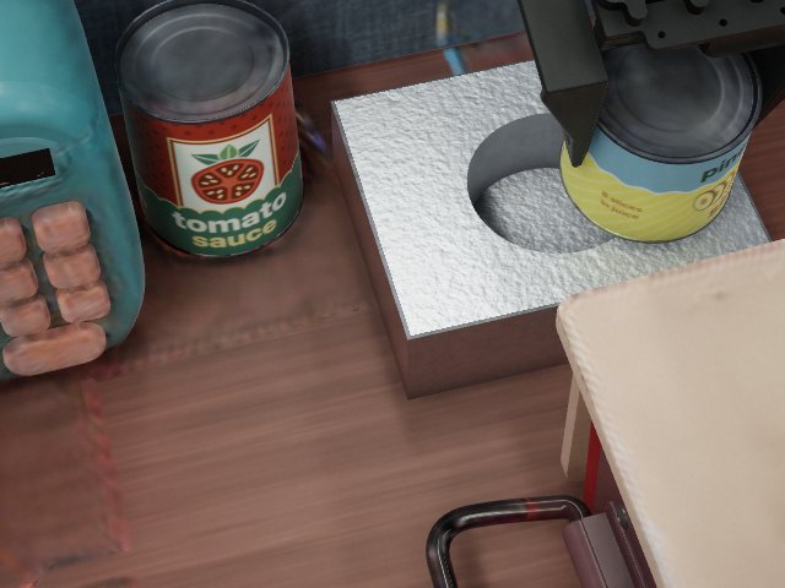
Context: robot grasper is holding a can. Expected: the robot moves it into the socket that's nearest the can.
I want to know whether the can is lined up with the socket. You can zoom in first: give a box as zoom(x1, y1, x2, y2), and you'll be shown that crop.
zoom(345, 0, 785, 440)
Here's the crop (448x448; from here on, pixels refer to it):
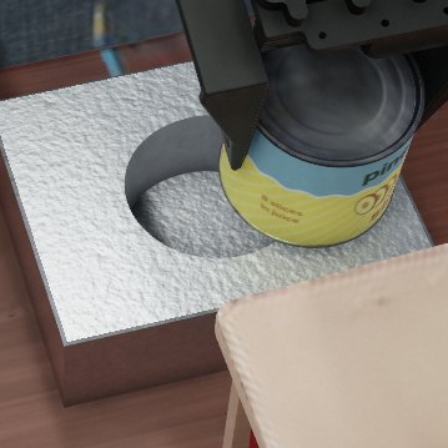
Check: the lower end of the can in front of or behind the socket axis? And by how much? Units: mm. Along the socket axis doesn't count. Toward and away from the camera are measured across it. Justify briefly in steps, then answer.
Lower end at (306, 171), socket at (213, 184)
Gap along the axis ≈ 5.1 mm
Pushed straight in, it lands at (305, 179)
Its miss has a component of 16.7 px away from the viewer
Scale that way ≈ 2.16 px/mm
Offset = 16.7 / 2.16 = 7.7 mm
Final answer: Behind, 7.7 mm
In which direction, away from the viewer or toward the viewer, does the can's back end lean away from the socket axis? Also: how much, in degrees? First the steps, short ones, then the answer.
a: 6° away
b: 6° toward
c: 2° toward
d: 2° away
Lower end at (306, 171)
50 mm back along its center line: (328, 94)
If it were straight, that would be at (321, 80)
The difference has a component of 12.4 px toward the viewer
At about 2.22 px/mm, that's 12.4 / 2.22 = 5.6 mm
Its back end leans asin(5.6 / 50) = 6° that way, so its lower end points away from the viewer
Final answer: b
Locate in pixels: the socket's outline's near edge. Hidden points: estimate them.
(202, 257)
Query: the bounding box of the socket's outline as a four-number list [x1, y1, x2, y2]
[124, 115, 304, 257]
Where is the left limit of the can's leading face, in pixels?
(218, 156)
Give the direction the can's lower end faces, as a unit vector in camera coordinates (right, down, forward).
[-0.03, 0.46, 0.89]
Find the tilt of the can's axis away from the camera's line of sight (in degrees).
33°
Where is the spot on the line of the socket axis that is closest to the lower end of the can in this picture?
(214, 176)
